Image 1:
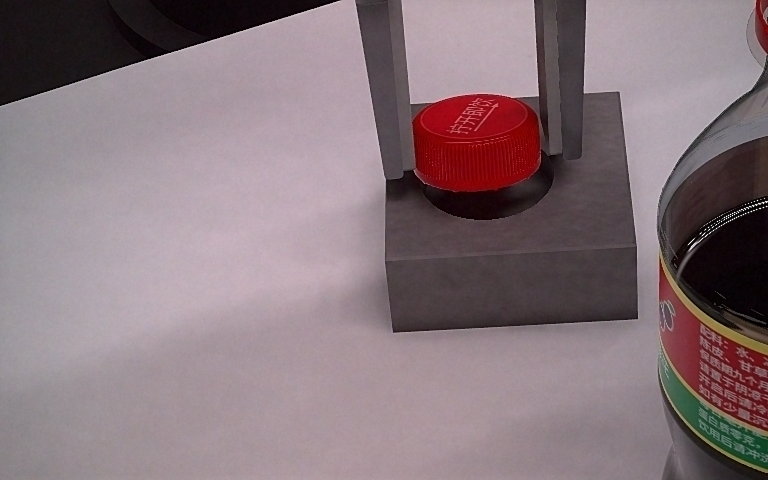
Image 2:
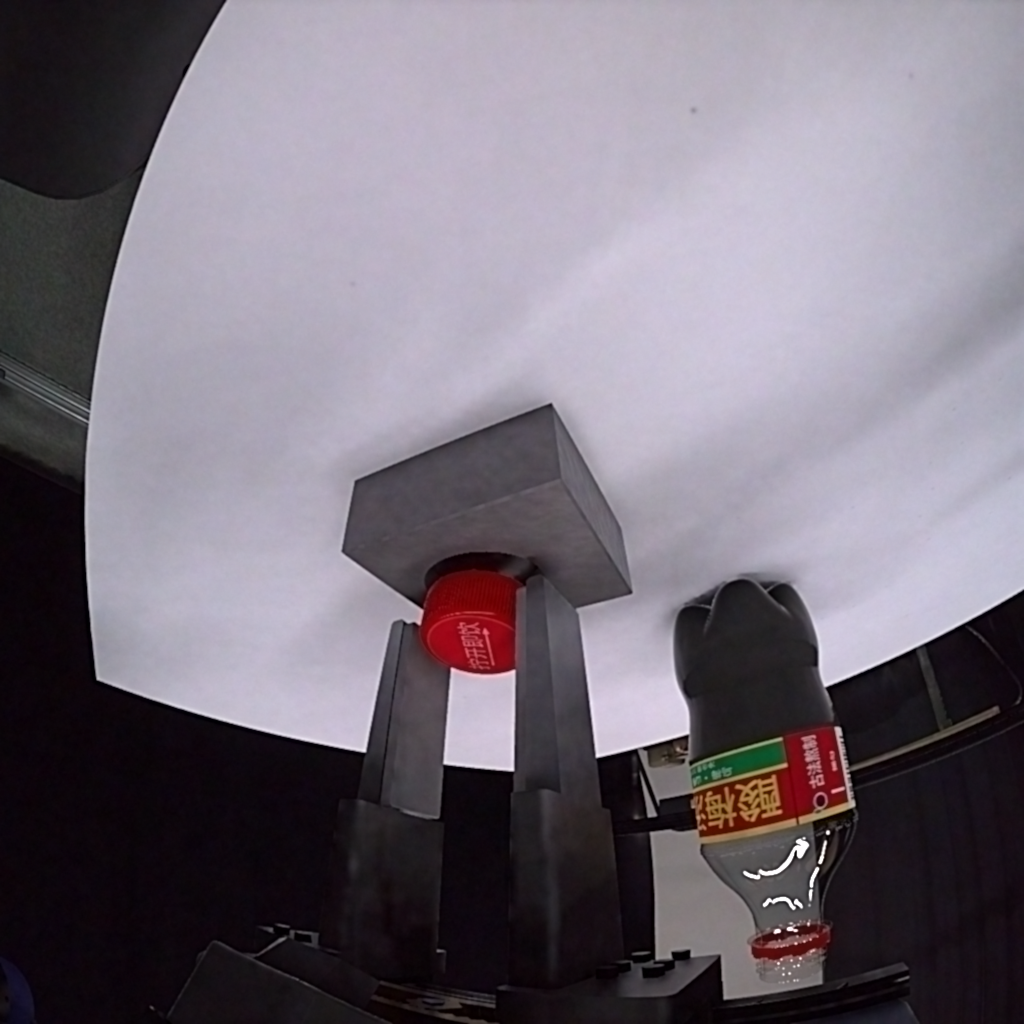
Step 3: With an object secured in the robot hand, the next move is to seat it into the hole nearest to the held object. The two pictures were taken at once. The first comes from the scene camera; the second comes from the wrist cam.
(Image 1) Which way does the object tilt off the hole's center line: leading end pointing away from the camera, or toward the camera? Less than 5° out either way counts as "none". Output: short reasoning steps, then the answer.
Leading end at (477, 165)
10 mm back along its center line: (474, 126)
If it were straight, that would be at (474, 132)
The difference has a component of 7.0 px away from the camera
At about 2.73 px/mm, that's 7.0 / 2.73 = 2.6 mm
Its back end leans asin(2.6 / 10) = 15° that way, so its leading end points toward the camera
Answer: toward
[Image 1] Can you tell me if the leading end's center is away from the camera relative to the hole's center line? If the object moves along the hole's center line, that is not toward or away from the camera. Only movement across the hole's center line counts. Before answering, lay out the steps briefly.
Image 1: leading end at (477, 165), hole at (486, 175)
Image 2: leading end at (482, 607), hole at (484, 583)
Let g be the gap along the axis, d the offset away from image 1's camera, and s the offset to the right in image 1
s ≈ -2.0 mm
In image 1 it looks 2.5 mm out along the axis: 0.76 g + 0.64 d = 2.5
In image 2 it looks 6.4 mm out along the axis: 0.88 g - 0.42 d - 0.24 s = 6.4
Solving: g = 5.5 mm, d = -2.6 mm
Answer: no
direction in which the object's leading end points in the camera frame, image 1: [0.08, 0.89, 0.45]
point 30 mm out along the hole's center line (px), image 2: (485, 694)
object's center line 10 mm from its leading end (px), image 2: (478, 638)
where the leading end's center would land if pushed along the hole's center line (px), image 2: (482, 589)
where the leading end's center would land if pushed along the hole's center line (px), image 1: (478, 183)
